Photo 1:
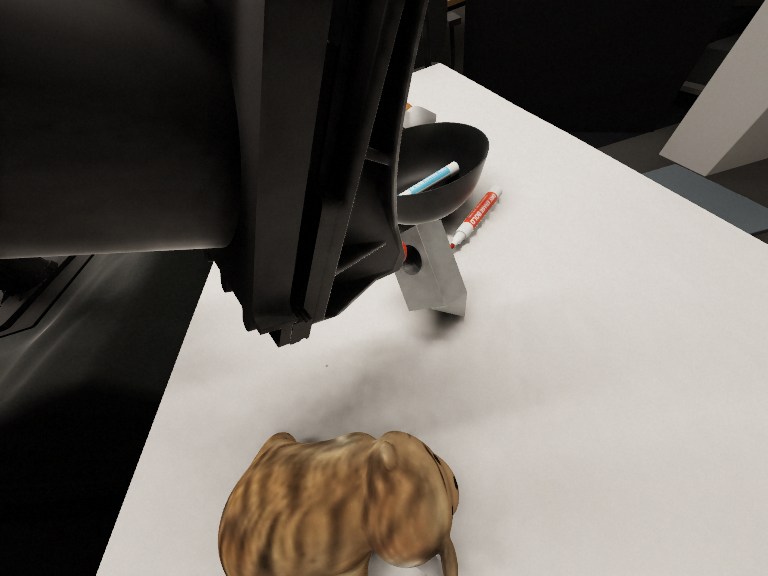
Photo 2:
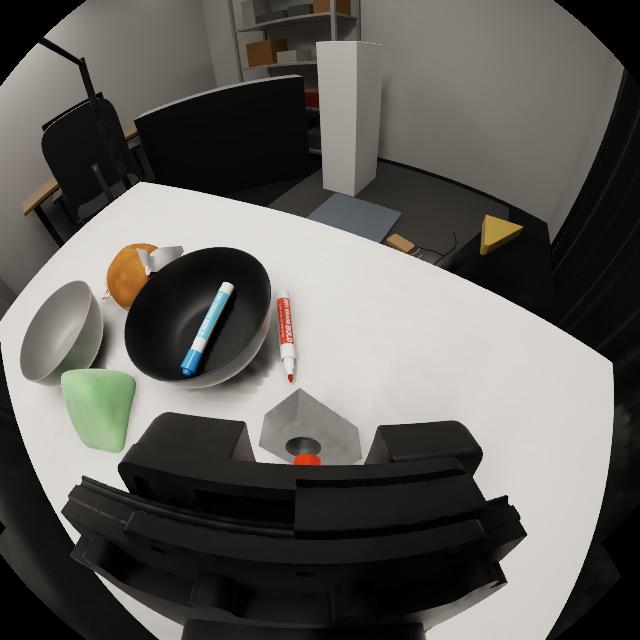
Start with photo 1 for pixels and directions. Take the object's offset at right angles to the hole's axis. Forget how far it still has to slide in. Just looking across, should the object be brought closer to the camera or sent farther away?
farther away

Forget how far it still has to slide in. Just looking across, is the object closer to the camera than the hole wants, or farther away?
closer

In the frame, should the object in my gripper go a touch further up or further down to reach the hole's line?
down

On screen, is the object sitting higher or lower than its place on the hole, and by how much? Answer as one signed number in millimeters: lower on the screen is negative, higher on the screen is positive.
+9 mm

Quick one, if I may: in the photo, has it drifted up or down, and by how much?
Up, 9 mm
